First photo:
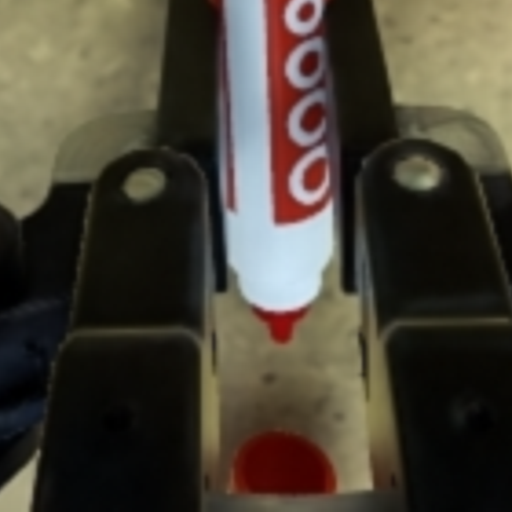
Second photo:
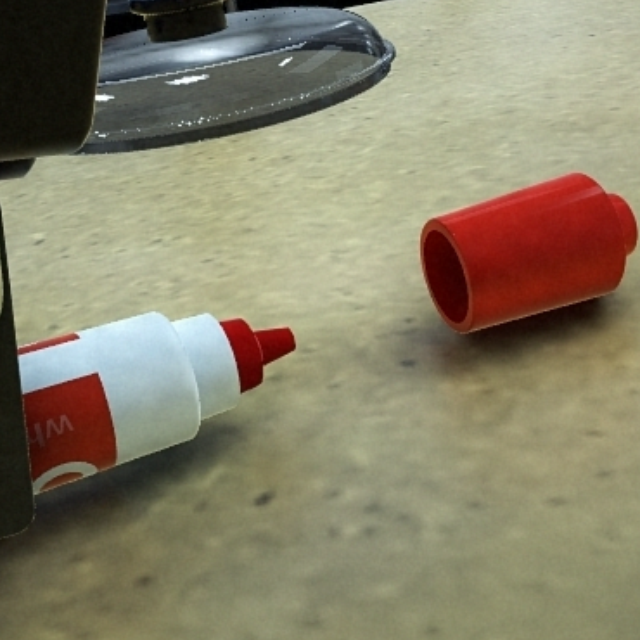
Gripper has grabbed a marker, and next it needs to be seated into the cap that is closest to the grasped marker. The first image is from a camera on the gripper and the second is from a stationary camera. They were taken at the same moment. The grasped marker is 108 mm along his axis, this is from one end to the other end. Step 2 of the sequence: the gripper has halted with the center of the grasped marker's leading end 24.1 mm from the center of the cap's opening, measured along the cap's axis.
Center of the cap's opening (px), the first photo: [284, 472]
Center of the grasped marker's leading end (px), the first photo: [281, 335]
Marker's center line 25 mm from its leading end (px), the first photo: [276, 195]
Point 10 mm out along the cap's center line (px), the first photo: [291, 418]
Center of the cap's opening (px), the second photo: [445, 276]
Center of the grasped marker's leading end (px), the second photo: [289, 339]
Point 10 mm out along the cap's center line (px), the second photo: [379, 296]
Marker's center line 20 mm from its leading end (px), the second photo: [143, 384]
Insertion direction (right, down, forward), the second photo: [0.92, -0.27, 0.27]
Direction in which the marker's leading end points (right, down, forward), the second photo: [0.87, -0.26, 0.42]
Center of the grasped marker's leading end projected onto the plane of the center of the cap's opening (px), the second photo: [456, 288]
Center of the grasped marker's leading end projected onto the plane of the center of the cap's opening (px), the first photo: [265, 467]
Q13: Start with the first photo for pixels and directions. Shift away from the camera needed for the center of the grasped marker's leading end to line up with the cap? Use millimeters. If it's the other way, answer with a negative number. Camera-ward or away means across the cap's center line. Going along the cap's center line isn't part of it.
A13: 0
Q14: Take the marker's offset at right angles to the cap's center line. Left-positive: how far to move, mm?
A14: -3 mm
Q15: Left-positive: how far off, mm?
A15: 3 mm
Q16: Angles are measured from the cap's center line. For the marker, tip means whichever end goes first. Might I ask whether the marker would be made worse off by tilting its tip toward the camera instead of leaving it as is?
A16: No
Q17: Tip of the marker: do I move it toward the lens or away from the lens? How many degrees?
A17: Toward the lens, 5°
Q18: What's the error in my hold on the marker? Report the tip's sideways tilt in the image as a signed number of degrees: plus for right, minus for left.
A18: 8°
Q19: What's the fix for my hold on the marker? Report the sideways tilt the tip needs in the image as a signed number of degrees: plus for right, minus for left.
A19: -8°
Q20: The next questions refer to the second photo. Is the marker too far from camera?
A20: No
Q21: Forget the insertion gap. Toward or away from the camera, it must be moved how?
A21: Away from the camera
